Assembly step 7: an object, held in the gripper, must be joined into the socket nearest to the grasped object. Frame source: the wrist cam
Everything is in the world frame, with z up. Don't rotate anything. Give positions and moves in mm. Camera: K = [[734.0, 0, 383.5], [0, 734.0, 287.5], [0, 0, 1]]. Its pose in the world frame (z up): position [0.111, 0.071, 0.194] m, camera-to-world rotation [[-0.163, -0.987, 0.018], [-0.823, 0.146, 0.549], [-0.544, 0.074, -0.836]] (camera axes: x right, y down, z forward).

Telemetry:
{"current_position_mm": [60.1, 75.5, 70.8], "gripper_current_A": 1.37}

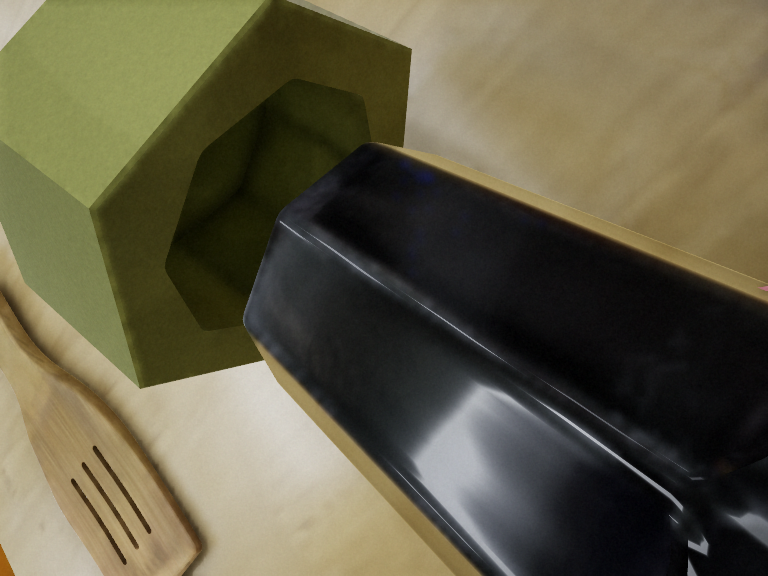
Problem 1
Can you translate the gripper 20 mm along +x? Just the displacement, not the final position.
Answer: [20.0, 0.0, 0.0]
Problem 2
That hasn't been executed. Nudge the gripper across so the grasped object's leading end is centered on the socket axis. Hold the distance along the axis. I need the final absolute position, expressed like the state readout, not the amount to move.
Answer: [59.5, 76.0, 65.1]
